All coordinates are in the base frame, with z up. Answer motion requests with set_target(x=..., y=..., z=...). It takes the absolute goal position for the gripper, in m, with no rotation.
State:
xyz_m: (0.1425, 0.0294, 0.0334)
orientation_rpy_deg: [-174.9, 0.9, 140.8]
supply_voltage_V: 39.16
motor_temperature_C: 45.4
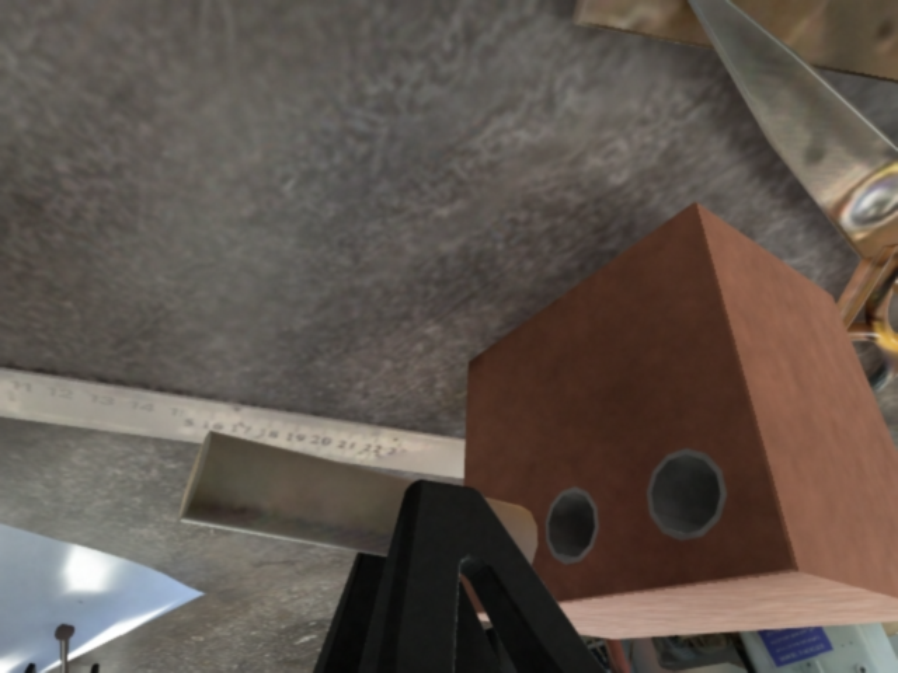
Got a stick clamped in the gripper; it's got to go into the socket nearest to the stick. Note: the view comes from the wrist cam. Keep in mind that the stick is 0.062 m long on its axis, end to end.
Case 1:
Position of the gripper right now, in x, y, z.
(0.1425, 0.0294, 0.0334)
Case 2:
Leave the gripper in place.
set_target(x=0.1425, y=0.0294, z=0.0334)
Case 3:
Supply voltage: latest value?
39.16 V
